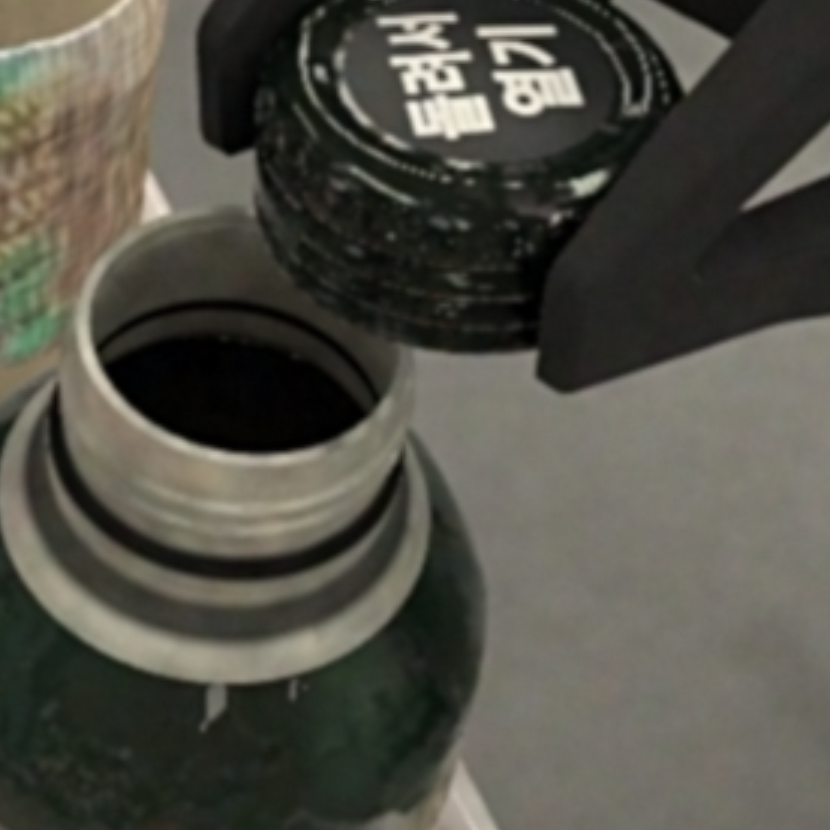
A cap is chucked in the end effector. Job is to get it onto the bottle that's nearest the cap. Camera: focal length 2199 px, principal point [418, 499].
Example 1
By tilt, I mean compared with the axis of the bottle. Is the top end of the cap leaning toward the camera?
No

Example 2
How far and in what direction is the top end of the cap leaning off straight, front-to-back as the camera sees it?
4° away from the camera

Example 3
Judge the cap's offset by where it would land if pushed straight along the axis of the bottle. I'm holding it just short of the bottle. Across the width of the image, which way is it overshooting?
To the right.

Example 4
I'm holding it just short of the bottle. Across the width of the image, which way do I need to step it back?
To the left.

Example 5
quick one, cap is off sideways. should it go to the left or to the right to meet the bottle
to the left

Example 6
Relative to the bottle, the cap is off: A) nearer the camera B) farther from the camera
B

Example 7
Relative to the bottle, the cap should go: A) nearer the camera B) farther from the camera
A

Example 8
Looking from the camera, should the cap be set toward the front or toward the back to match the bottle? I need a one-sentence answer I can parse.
It should be set toward the front.

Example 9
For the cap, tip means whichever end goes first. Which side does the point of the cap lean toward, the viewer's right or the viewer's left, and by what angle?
The viewer's right, 6°

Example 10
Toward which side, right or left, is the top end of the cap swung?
left
